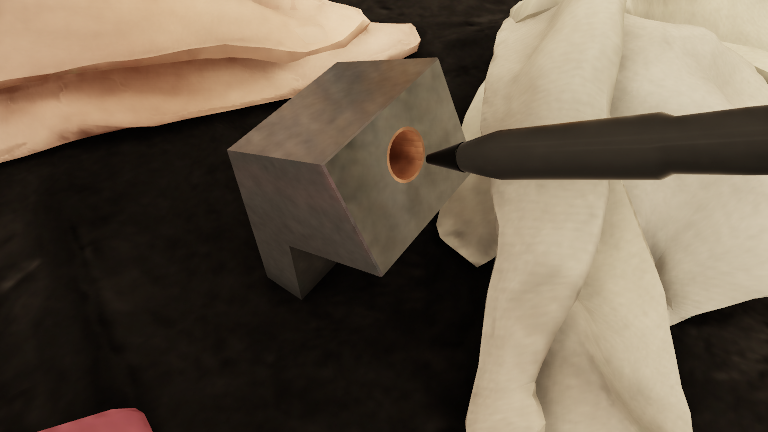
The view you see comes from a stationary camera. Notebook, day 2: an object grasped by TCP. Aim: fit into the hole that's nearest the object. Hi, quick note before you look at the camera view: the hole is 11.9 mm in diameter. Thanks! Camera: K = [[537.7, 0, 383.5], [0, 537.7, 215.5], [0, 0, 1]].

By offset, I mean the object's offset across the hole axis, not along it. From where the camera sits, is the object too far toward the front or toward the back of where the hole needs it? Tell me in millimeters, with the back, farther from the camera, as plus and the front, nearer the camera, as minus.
-1.8 mm

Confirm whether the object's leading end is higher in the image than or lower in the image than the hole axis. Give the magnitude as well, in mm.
lower, 0.4 mm

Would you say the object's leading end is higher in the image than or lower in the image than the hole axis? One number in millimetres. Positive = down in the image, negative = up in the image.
+0.4

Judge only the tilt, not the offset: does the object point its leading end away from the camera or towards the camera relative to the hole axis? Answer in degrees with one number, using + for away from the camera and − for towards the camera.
+1

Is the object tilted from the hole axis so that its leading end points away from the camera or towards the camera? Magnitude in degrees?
away, 1°
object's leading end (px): (428, 159)
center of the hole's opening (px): (406, 155)
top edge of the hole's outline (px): (409, 129)
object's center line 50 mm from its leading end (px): (668, 145)
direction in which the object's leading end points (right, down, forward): [-0.71, -0.03, 0.70]
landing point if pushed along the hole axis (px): (401, 155)
